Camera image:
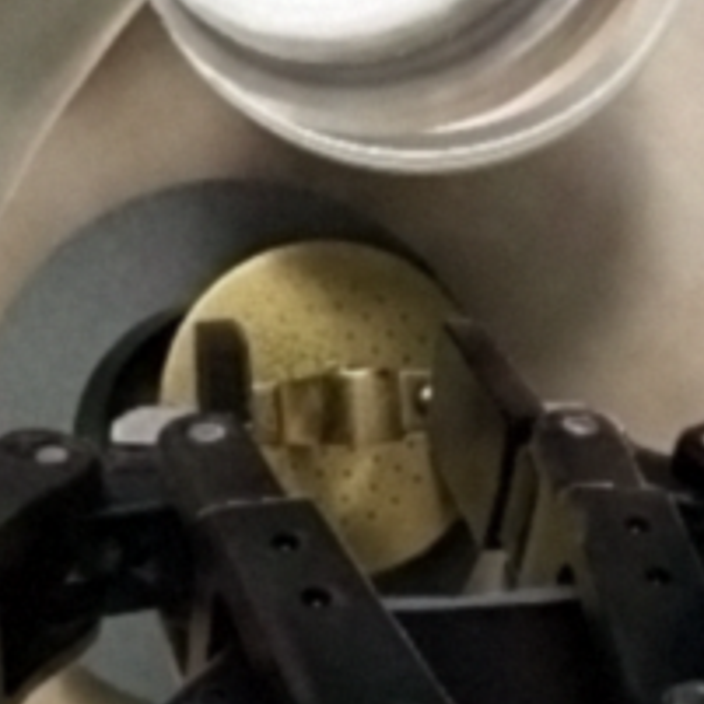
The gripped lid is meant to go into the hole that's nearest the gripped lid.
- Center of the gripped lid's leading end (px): [329, 411]
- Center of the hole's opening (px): [216, 455]
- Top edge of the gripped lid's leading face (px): [322, 243]
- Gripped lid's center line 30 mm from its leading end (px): [368, 393]
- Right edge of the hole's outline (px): [373, 456]
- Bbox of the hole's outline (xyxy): [72, 299, 370, 605]
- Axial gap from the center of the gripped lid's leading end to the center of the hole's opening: 1.6 cm
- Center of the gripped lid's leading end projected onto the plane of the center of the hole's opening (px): [342, 405]
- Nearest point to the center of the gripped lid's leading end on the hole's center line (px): [193, 464]
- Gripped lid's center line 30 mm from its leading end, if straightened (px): [298, 424]
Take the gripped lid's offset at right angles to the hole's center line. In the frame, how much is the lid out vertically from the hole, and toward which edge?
10 mm, toward the top edge
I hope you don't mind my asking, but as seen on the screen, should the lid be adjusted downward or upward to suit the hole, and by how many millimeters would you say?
Downward, 10 mm
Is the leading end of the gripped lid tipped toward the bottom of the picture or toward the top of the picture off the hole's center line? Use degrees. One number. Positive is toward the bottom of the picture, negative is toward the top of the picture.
8
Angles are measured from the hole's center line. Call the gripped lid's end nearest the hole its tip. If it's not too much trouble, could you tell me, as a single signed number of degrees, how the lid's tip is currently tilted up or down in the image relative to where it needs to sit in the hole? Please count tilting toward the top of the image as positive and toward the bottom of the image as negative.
-8°
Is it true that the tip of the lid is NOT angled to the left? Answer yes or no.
no
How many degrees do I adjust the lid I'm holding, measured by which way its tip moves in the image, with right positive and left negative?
19°
